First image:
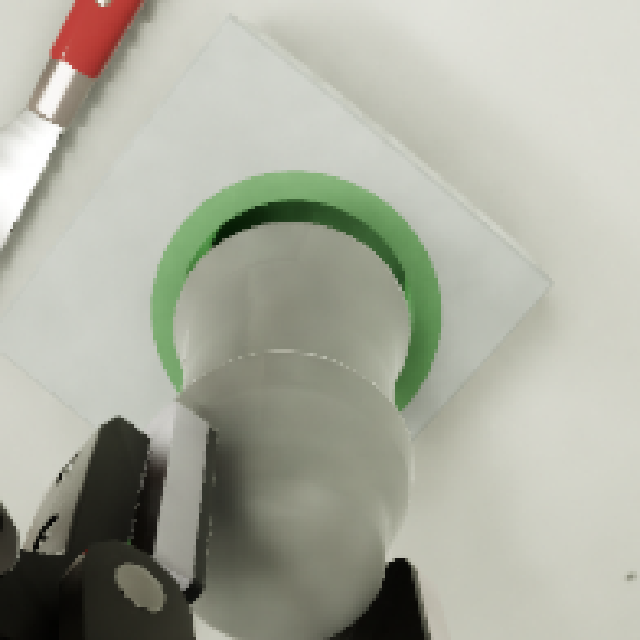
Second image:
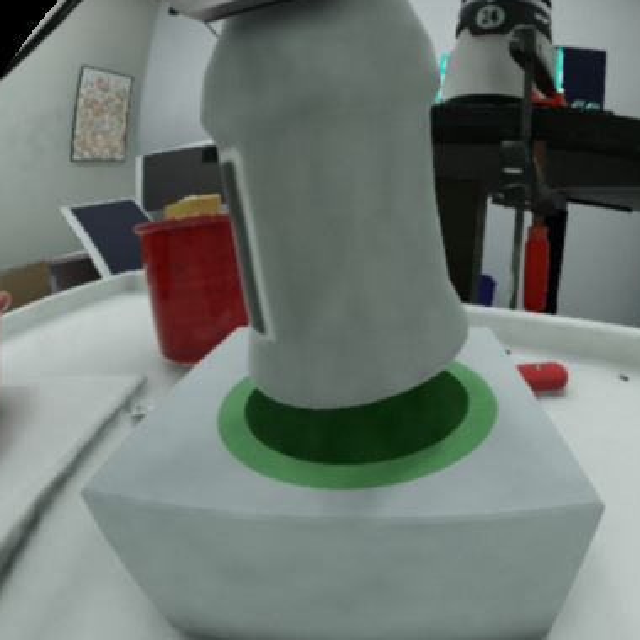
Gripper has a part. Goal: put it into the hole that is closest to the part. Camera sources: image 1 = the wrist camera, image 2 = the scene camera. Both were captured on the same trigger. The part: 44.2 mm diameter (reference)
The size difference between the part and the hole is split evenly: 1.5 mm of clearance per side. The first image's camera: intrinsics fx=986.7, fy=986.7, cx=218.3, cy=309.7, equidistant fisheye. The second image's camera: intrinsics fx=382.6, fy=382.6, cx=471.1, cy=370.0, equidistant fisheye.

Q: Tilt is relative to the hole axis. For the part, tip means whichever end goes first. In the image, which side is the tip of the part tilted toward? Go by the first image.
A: Left
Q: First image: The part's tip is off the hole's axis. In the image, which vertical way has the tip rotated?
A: Up
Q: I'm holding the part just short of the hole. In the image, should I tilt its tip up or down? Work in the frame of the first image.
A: Down
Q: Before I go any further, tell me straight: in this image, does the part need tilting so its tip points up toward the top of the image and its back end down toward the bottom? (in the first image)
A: No
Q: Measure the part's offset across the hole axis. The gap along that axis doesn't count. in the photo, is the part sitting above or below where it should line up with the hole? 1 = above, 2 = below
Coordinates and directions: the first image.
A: 1
